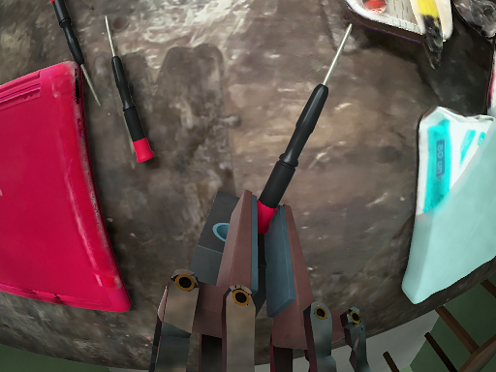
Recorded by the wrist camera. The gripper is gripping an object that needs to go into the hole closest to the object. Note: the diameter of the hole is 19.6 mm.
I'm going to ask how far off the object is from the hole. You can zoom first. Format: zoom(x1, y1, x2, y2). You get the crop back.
zoom(160, 120, 320, 280)
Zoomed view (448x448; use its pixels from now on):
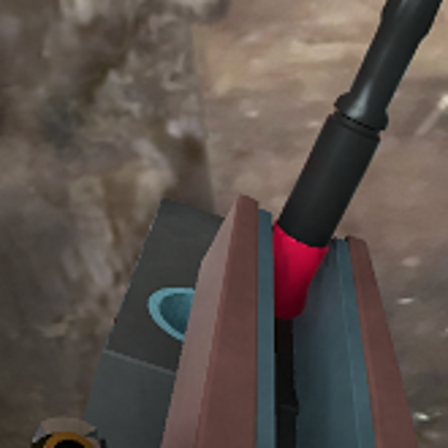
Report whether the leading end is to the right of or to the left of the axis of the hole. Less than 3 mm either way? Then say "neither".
Right
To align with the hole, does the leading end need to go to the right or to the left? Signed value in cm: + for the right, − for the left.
-1.07
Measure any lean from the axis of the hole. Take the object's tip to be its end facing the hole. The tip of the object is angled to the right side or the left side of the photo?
It is angled to the left side.
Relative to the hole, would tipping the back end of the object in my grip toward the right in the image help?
No
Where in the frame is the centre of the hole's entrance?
[204, 318]
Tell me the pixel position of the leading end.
[269, 299]
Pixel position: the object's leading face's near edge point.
[264, 314]
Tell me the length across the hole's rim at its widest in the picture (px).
96 px
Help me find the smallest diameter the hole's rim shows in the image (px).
45 px
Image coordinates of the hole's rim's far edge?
[213, 299]
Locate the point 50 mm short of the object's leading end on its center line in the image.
[380, 73]
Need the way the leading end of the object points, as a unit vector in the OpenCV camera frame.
[-0.40, 0.87, 0.30]
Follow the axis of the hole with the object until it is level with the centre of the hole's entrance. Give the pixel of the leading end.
[254, 334]
